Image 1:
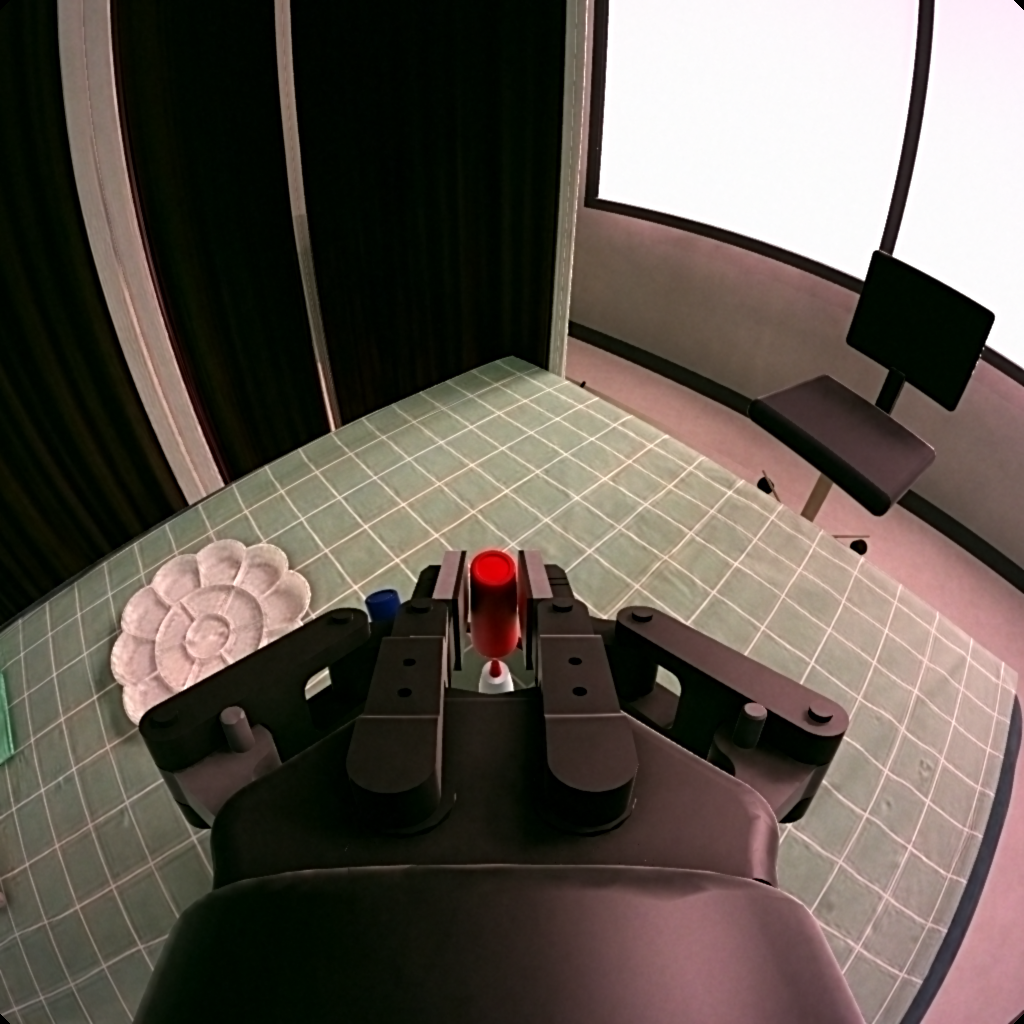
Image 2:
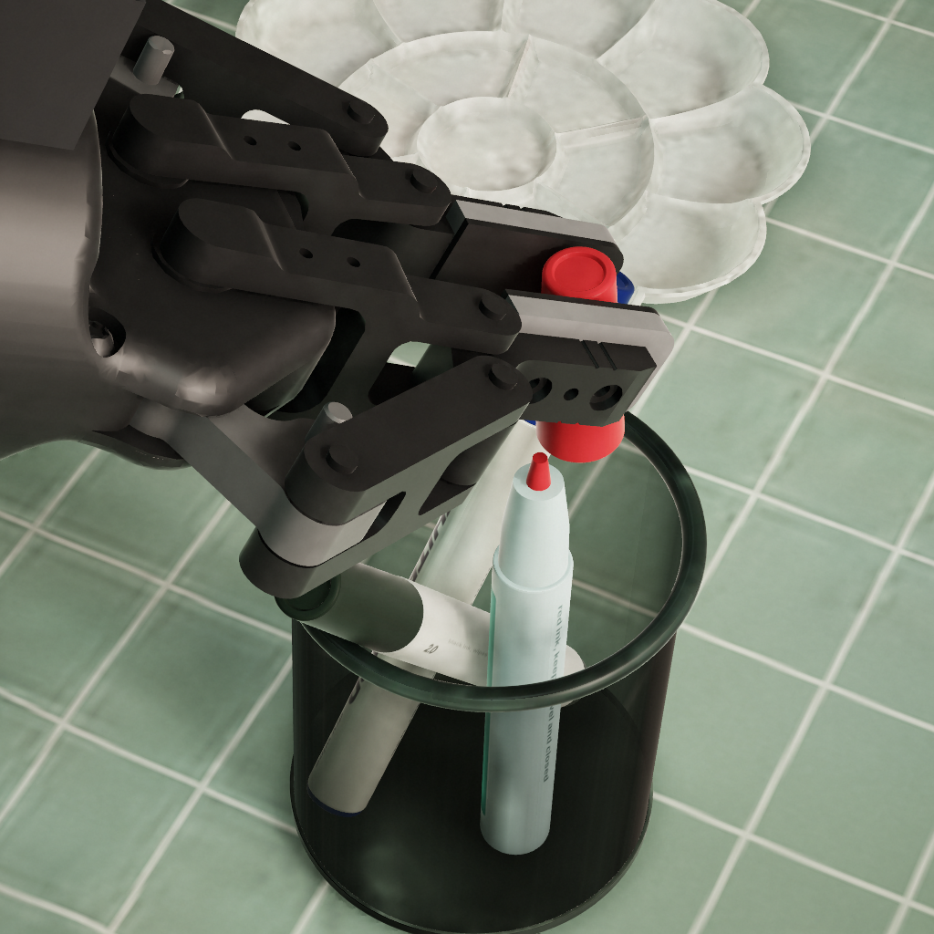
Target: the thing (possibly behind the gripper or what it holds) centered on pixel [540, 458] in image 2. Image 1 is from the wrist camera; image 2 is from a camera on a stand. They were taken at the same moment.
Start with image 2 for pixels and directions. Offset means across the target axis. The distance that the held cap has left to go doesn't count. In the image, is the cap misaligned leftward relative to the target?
No
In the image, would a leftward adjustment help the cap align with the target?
Yes
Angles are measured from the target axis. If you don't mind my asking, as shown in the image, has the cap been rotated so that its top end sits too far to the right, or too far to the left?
Its top end sits 3.5° too far to the left.
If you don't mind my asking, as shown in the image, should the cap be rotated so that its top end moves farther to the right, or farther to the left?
Its top end should move 3.5° farther to the right.
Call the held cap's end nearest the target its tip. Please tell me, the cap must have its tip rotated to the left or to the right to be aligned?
To the left.
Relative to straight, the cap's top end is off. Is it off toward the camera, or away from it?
toward
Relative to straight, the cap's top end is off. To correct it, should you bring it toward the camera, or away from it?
away
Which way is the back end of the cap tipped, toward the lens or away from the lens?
Toward the lens
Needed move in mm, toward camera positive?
3.7 mm
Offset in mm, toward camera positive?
-3.7 mm
